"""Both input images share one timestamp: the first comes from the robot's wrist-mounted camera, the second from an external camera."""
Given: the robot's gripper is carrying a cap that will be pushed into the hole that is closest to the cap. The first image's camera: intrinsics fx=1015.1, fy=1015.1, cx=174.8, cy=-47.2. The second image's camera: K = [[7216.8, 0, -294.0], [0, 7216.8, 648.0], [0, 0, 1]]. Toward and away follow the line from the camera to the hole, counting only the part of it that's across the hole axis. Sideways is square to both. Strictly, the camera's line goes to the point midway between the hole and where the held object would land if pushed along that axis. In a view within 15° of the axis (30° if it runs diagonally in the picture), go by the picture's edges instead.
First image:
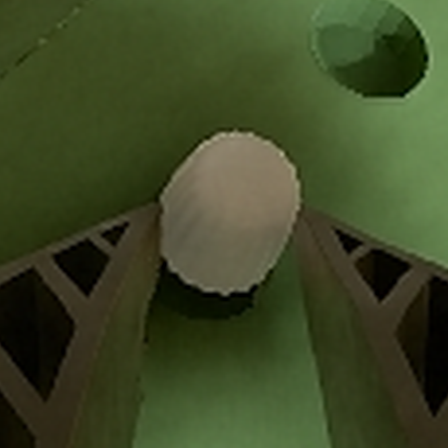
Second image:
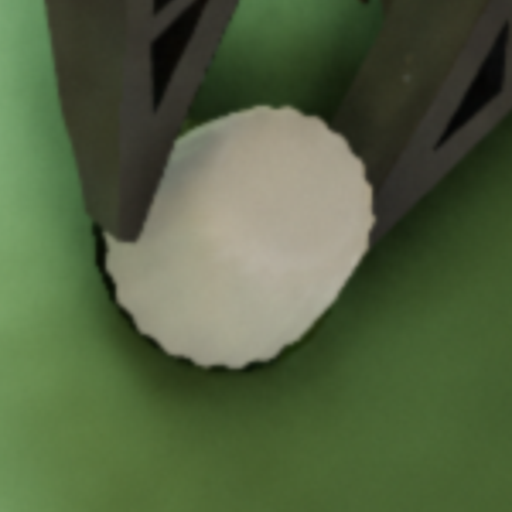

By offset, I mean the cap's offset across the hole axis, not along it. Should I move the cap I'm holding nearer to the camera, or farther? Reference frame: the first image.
I should move it nearer.
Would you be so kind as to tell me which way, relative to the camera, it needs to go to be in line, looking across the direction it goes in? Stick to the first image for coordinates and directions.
Toward the camera
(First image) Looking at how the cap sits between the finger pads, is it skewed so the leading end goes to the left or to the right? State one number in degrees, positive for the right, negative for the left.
-14
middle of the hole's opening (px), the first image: (204, 246)
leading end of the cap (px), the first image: (217, 229)
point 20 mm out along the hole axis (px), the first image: (247, 174)
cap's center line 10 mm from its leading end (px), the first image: (238, 193)
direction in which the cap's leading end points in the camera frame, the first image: [-0.20, 0.61, 0.77]
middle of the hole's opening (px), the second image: (218, 245)
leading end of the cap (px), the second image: (215, 255)
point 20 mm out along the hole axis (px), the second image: (326, 150)
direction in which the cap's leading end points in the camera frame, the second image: [-0.28, 0.23, 0.93]
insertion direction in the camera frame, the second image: [-0.28, 0.25, 0.93]
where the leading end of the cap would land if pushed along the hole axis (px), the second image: (204, 264)
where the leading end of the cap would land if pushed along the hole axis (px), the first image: (213, 236)
